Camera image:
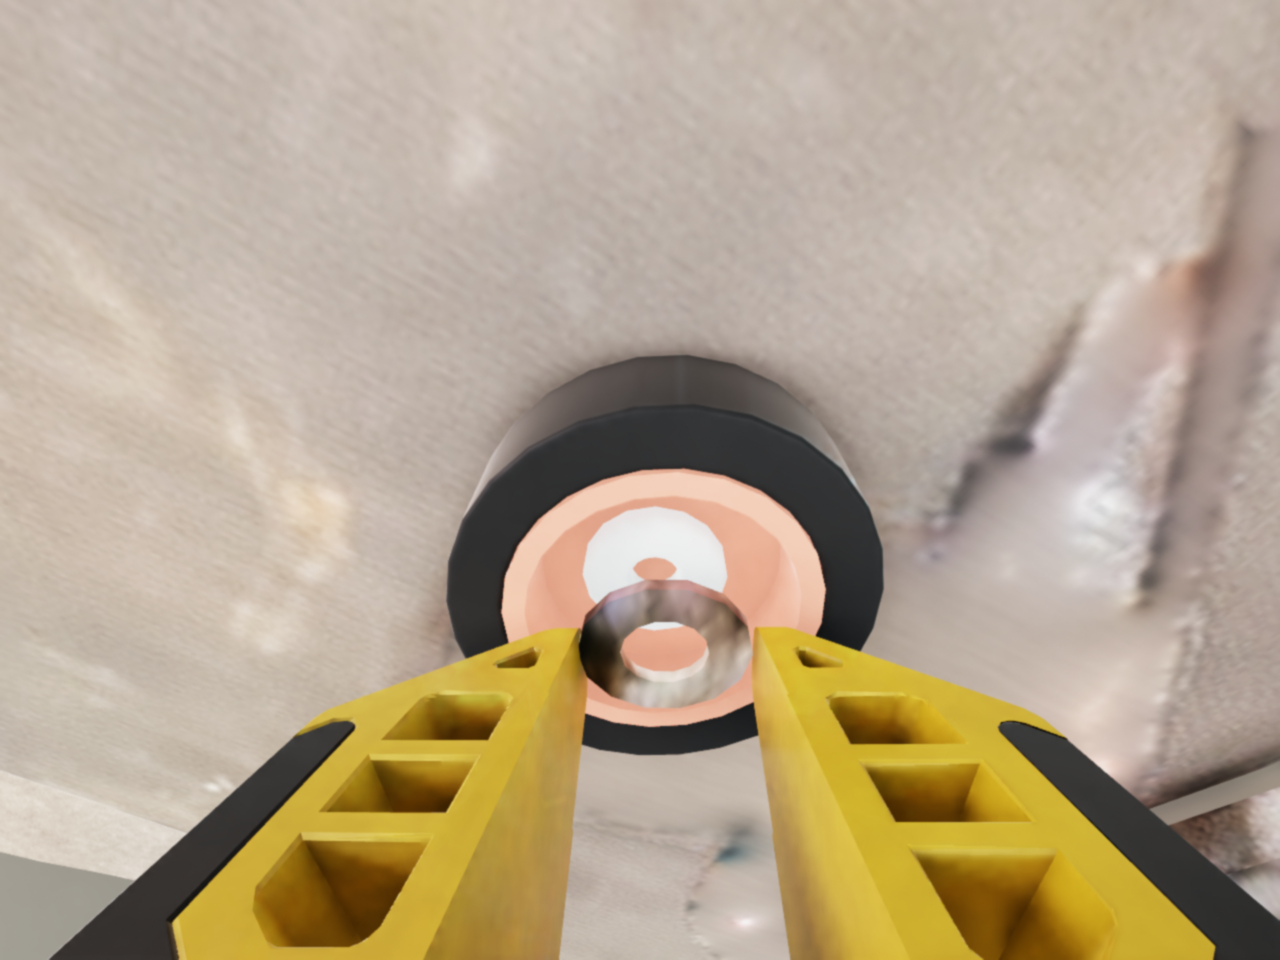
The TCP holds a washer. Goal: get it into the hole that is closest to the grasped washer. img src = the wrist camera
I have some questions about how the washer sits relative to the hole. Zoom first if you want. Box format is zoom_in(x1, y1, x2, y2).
zoom_in(380, 400, 880, 900)
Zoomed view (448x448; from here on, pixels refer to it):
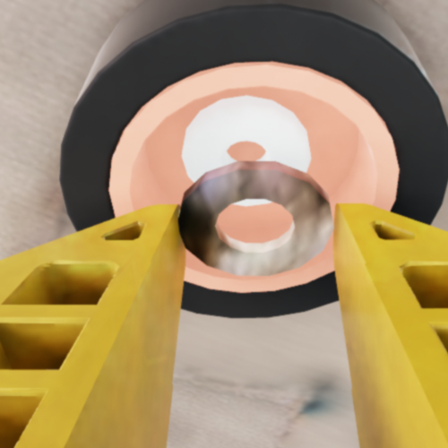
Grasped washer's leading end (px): [254, 217]
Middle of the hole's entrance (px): [250, 194]
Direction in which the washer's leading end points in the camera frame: [0.03, -0.54, 0.84]
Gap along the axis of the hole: 3.6 mm
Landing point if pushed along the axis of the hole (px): [254, 202]
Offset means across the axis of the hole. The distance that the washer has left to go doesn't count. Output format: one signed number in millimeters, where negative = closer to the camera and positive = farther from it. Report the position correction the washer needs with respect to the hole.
-1.8
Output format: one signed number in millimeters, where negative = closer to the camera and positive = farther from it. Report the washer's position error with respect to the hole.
1.8
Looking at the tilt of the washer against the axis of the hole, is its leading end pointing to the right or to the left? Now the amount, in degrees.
Right, 1°
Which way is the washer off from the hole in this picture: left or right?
right
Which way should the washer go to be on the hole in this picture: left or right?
left
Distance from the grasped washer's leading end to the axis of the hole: 1.9 mm
